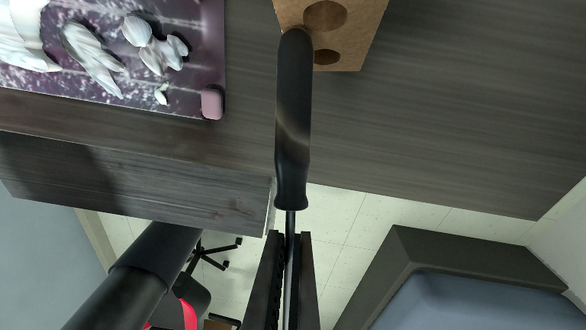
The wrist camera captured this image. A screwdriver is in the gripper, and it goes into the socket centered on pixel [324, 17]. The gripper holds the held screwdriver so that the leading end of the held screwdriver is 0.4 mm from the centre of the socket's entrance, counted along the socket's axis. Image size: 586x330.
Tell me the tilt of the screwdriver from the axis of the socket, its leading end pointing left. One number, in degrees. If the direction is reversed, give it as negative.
2
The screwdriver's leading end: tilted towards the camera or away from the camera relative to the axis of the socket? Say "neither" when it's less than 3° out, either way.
neither
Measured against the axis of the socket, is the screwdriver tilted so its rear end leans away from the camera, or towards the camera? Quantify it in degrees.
0°
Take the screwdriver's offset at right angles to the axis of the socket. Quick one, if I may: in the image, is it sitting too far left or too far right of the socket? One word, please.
left
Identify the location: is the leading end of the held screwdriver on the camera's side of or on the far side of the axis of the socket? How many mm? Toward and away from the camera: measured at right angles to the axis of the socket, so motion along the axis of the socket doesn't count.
Far side, 9.5 mm
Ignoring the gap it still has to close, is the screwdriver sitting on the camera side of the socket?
No
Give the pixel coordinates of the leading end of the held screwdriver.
x=296, y=30
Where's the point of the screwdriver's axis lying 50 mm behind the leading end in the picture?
x=293, y=132
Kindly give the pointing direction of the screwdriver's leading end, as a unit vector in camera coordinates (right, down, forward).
[0.03, -1.00, -0.04]
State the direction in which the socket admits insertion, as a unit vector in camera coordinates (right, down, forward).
[0.06, -1.00, -0.04]
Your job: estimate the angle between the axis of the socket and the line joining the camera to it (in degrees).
56°
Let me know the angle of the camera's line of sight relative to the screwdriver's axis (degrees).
59°
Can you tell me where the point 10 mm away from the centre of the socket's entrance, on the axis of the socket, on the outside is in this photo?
x=323, y=40
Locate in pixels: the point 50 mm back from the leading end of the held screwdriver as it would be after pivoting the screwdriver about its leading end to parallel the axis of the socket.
x=290, y=132
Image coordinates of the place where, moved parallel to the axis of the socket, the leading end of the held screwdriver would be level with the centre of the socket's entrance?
x=296, y=30
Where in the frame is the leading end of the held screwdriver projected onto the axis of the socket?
x=324, y=18
